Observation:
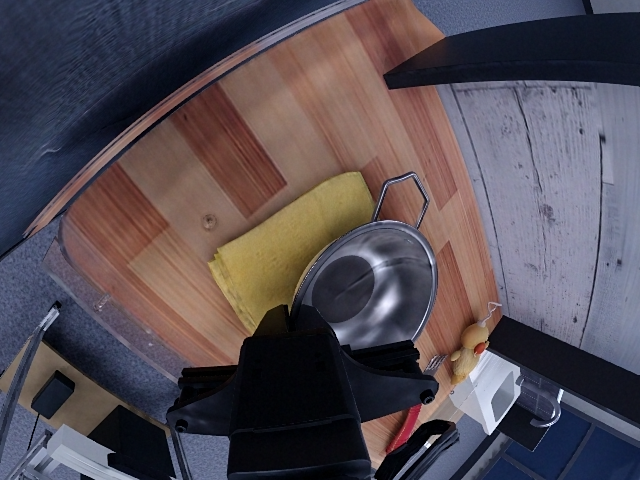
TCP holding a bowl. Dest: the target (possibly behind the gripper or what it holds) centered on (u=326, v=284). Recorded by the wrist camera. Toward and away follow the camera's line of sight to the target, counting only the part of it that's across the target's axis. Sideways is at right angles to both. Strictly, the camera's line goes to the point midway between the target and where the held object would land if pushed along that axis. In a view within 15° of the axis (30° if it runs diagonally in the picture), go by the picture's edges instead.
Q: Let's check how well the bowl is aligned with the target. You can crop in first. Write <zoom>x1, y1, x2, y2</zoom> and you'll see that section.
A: <zoom>160, 110, 500, 450</zoom>
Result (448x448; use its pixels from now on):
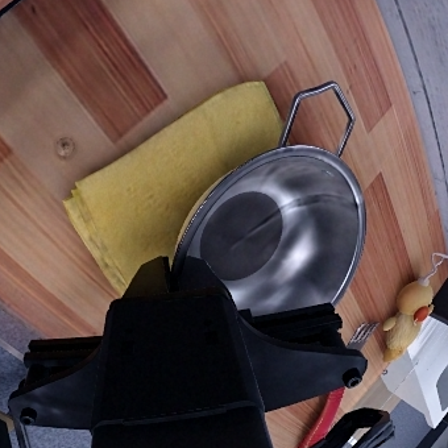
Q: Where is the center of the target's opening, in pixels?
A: (218, 230)
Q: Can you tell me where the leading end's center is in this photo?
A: (242, 237)
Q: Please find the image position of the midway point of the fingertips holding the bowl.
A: (175, 281)
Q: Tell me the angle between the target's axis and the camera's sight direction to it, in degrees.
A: 39°
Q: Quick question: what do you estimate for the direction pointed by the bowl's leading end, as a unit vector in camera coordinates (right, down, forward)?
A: [-0.46, -0.27, 0.84]
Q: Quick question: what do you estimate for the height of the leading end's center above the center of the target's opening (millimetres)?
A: 5.5 mm
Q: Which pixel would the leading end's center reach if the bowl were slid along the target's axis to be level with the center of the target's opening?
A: (235, 233)
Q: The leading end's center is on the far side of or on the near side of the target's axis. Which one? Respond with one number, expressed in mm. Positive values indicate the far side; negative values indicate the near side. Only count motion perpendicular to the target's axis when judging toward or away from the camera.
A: +9.5
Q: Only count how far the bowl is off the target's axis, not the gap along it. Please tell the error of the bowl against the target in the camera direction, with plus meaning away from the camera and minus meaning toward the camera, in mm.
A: +9.5 mm
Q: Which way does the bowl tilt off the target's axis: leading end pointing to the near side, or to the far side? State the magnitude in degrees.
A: far side, 1°
